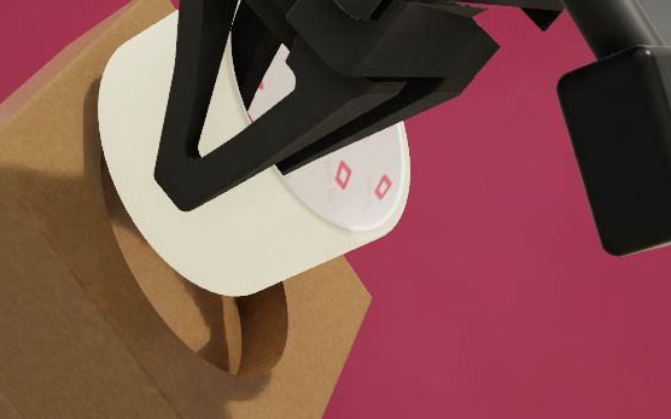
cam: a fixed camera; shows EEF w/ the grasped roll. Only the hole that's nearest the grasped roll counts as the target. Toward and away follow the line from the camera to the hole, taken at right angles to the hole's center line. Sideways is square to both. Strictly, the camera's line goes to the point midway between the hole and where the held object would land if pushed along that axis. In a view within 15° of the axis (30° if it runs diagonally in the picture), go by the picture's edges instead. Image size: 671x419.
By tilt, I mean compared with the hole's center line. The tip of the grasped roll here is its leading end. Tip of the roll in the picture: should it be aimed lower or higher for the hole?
lower
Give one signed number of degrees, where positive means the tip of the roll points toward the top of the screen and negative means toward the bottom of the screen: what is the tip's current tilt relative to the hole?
3
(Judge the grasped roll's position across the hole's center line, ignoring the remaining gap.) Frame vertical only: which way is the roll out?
Toward the top
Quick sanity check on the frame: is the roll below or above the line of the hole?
Above
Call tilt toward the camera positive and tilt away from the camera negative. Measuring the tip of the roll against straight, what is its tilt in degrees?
-9°
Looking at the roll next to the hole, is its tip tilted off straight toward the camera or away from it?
Its tip is tilted off away from the camera.
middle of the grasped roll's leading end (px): (199, 164)
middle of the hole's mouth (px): (199, 242)
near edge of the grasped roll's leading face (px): (122, 205)
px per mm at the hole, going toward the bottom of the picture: 3.3
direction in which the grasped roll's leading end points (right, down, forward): [-0.72, 0.29, 0.62]
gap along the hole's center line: 0.009 m
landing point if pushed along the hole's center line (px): (175, 178)
